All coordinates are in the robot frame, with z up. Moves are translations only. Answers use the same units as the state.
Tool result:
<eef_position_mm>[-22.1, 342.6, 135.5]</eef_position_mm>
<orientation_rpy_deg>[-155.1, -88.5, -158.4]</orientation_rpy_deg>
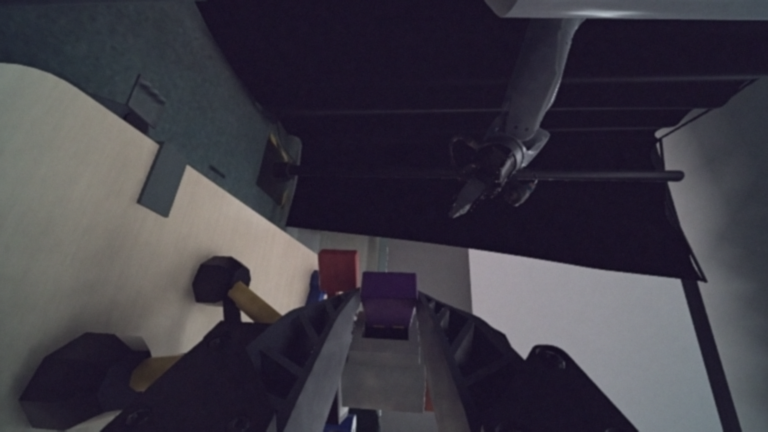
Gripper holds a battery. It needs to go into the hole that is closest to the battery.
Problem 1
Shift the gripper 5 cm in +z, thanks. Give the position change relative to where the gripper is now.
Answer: [0.0, 0.0, 50.0]
